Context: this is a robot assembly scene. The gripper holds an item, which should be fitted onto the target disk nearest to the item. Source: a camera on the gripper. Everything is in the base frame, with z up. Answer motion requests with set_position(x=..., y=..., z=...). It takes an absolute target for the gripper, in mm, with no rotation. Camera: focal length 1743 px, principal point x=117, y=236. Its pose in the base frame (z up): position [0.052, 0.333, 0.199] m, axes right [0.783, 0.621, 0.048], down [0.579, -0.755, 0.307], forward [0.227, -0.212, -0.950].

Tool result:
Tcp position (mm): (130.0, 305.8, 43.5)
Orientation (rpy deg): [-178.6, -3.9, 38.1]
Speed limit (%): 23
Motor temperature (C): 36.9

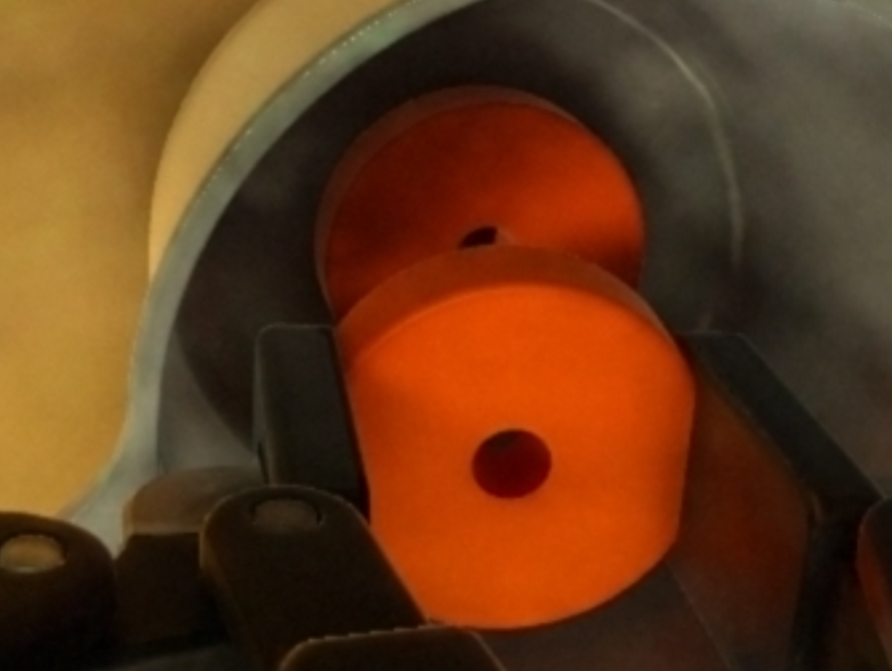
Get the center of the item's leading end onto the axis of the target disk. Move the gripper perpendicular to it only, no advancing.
set_position(x=132.0, y=314.5, z=43.5)
